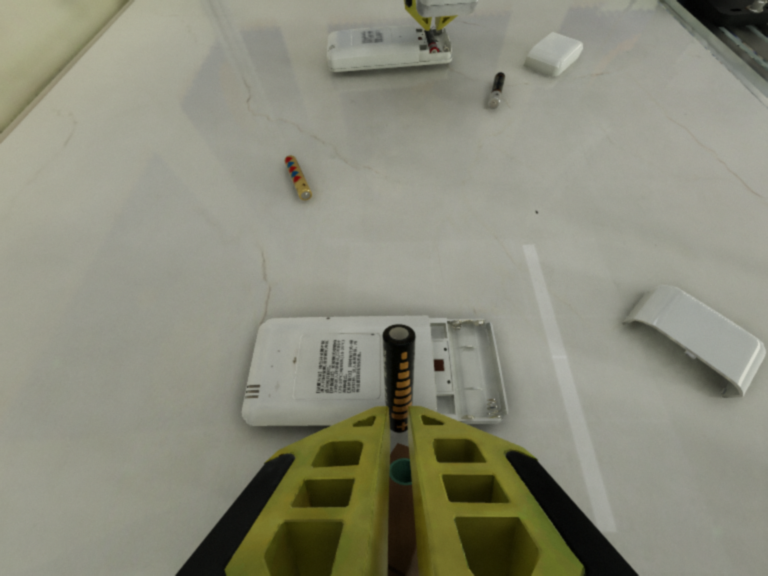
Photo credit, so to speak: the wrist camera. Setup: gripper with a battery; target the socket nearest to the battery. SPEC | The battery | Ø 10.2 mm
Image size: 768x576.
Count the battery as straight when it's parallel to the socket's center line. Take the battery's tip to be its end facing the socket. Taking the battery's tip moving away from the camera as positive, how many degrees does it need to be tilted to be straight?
-23°
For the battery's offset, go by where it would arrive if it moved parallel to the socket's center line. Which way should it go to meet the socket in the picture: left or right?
Right
